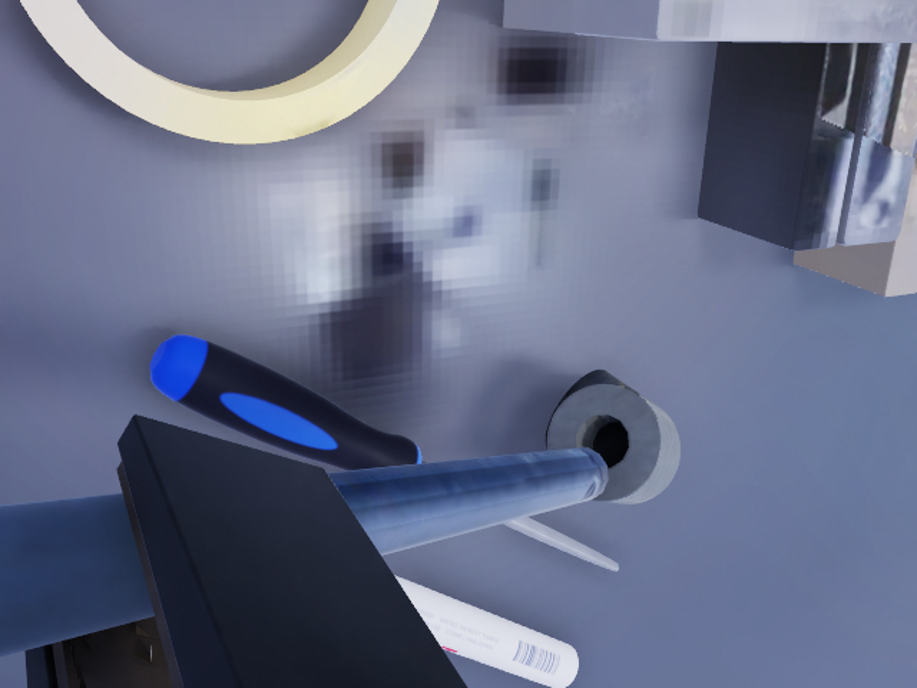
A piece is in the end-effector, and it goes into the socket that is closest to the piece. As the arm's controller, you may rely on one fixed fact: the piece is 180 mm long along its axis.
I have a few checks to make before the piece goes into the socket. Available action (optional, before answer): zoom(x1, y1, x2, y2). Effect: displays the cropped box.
zoom(490, 390, 700, 600)
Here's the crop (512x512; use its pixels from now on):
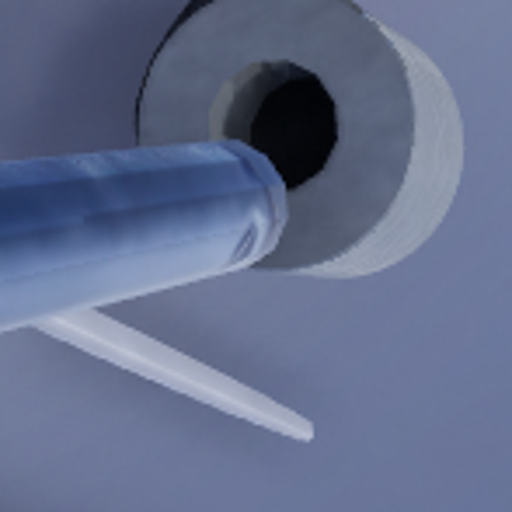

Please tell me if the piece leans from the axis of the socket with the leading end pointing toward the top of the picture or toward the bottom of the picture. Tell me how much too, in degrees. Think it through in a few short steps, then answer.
Leading end at (226, 204)
50 mm back along its center line: (44, 236)
If it were straight, that would be at (65, 170)
The difference has a component of 69.6 px toward the bottom of the picture
At about 11.34 px/mm, that's 69.6 / 11.34 = 6.1 mm
Its tail end leans asin(6.1 / 50) = 7° that way, so its leading end points toward the top of the picture
Answer: 7 deg up

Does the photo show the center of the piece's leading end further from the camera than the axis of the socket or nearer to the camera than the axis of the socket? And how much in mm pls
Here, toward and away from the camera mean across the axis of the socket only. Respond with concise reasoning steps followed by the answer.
Leading end at (226, 204), socket at (272, 125)
Gap along the axis ≈ 21.8 mm
Pushed straight in, it lands at (278, 214)
Its miss has a component of 28.3 px nearer to the camera
Scale that way ≈ 8.27 px/mm
Offset = 28.3 / 8.27 = 3.4 mm
Answer: 3.4 mm nearer

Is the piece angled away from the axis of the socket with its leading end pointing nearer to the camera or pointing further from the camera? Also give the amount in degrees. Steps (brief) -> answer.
Leading end at (226, 204)
50 mm back along its center line: (44, 236)
If it were straight, that would be at (65, 170)
The difference has a component of 5.2 px further from the camera
At about 10.58 px/mm, that's 5.2 / 10.58 = 0.5 mm
Its tail end leans asin(0.5 / 50) = 1° that way, so its leading end points nearer to the camera
Answer: 1 deg nearer

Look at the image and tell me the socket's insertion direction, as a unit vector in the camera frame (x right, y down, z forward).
[0.41, 0.19, 0.89]

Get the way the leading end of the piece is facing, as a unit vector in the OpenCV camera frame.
[0.45, 0.07, 0.89]

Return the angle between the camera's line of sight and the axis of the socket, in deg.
16
